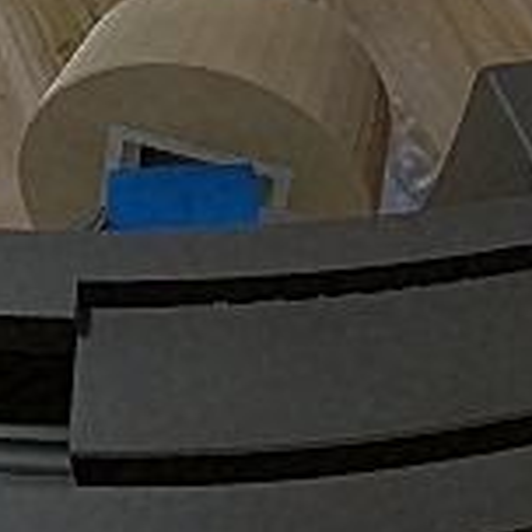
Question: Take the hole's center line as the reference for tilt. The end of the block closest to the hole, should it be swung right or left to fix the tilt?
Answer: It should be swung right.

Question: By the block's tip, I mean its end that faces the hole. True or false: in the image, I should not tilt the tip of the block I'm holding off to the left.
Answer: True

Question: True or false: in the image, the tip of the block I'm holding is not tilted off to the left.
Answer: False

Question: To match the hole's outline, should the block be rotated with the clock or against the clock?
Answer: with

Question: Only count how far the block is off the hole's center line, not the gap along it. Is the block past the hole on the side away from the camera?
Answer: No

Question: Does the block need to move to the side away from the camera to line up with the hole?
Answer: Yes

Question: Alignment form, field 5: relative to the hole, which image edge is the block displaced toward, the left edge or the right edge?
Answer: Left edge

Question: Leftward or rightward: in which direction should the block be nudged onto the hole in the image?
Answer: Rightward

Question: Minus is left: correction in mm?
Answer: 1.0 mm
